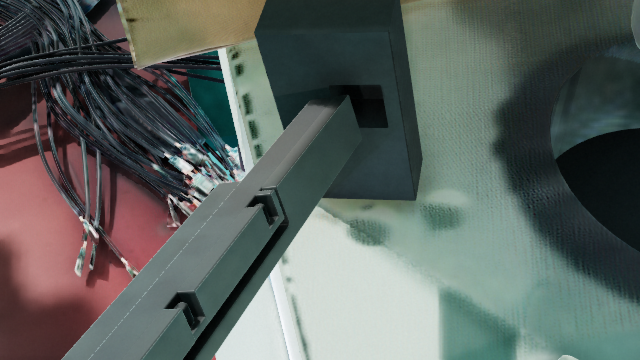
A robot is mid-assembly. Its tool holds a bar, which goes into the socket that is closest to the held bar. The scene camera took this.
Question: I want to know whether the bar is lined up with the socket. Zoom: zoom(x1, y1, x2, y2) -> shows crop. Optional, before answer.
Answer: zoom(200, 40, 470, 310)
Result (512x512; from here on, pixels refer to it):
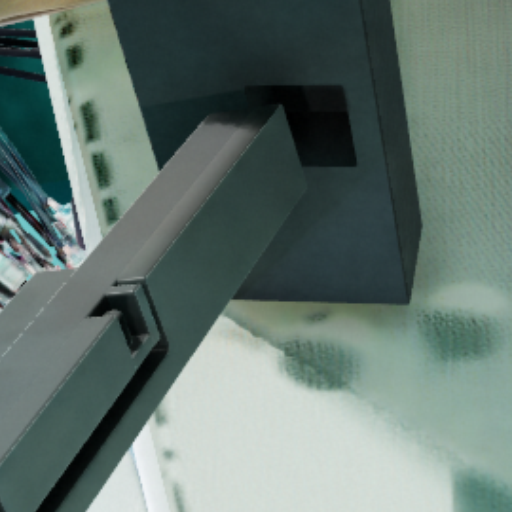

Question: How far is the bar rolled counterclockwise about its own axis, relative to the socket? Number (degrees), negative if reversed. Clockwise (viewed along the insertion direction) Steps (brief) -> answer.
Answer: Across its leading end, its midline runs from x=245, y=107 to x=272, y=191
Matched to the socket, that would run from x=254, y=107 to x=262, y=191
So it's rolled about 12° counterclockwise
Final answer: 12

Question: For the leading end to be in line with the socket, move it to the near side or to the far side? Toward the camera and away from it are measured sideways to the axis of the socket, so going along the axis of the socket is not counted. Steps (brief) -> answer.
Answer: Leading end at x=258, y=149, socket at x=301, y=126
Gap along the axis ≈ 9.1 mm
Pushed straight in, it lands at x=270, y=106
Its miss has a component of 12.8 px to the near side
Scale that way ≈ 4.93 px/mm
Offset = 12.8 / 4.93 = 2.6 mm
Final answer: Far side

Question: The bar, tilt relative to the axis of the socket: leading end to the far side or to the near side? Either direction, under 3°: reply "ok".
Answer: Far side

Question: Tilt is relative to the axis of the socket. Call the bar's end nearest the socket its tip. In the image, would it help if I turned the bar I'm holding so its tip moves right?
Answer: No

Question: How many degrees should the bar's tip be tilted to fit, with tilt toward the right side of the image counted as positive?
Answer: -12°
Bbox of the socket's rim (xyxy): [243, 84, 357, 166]
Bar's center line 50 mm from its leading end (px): x=115, y=337
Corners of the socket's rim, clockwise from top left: x=243, y=85, x=343, y=84, x=357, y=166, x=262, y=166
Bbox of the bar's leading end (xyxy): [208, 101, 309, 196]
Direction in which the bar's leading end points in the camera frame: [0.35, -0.49, 0.80]
